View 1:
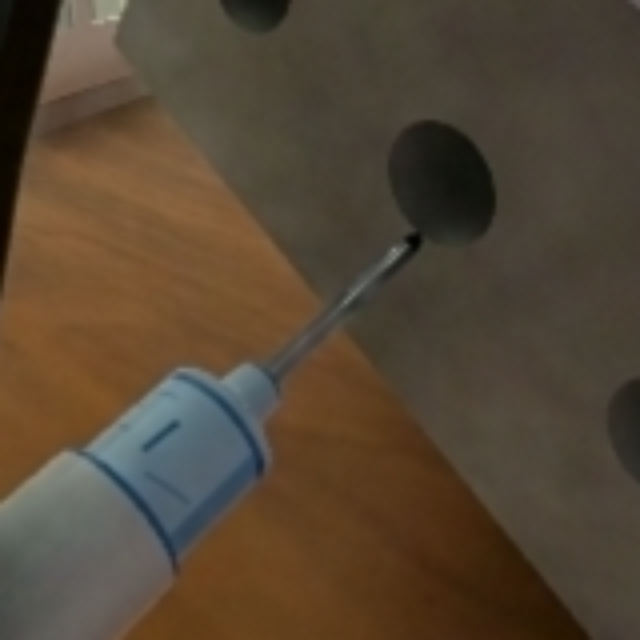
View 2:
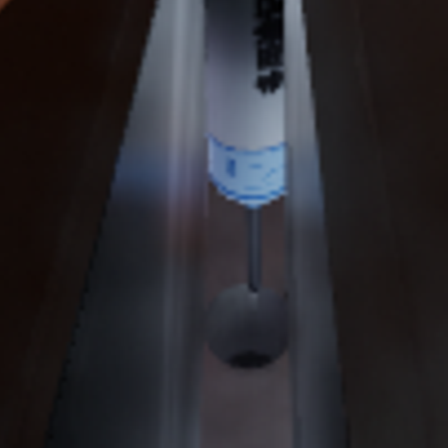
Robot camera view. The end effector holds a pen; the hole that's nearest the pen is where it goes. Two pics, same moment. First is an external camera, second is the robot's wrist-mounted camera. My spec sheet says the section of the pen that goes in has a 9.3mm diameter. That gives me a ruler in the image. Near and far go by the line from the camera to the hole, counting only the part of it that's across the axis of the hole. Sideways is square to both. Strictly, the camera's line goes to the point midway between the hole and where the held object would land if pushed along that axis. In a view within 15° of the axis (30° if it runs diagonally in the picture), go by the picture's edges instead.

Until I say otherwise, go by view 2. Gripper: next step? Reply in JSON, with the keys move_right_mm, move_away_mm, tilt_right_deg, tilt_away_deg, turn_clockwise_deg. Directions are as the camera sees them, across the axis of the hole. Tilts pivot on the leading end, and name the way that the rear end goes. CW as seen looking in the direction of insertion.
{"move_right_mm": -0.9, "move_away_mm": -3.8, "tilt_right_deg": 0, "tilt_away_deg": -12, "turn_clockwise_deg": 0}
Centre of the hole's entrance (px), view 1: [439, 184]
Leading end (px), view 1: [419, 236]
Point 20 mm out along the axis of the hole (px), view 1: [264, 273]
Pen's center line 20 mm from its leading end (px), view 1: [256, 388]
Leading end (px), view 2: [255, 289]
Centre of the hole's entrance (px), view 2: [248, 325]
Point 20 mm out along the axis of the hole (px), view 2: [246, 266]
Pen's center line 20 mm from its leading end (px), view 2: [253, 190]
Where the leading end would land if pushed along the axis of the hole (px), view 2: [255, 296]
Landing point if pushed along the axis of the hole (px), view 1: [437, 226]

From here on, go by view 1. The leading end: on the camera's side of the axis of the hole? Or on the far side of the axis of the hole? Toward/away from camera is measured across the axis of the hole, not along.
Far side
